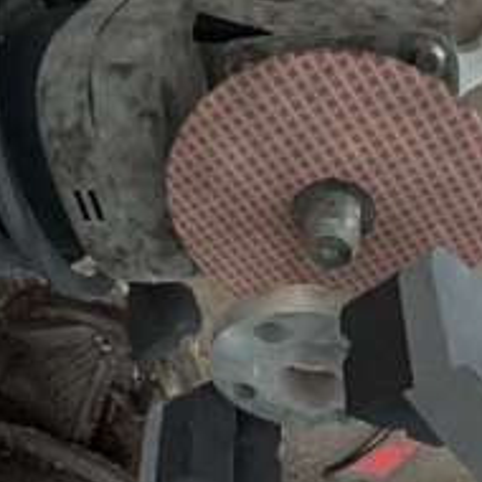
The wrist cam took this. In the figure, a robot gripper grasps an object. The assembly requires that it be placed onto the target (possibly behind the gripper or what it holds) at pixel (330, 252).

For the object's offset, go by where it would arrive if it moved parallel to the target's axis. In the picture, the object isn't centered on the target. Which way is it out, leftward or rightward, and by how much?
Leftward, 1.6 mm
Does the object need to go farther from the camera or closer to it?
Closer to the camera, by 3.7 mm.
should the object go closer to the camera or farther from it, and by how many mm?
closer to the camera, 3.7 mm
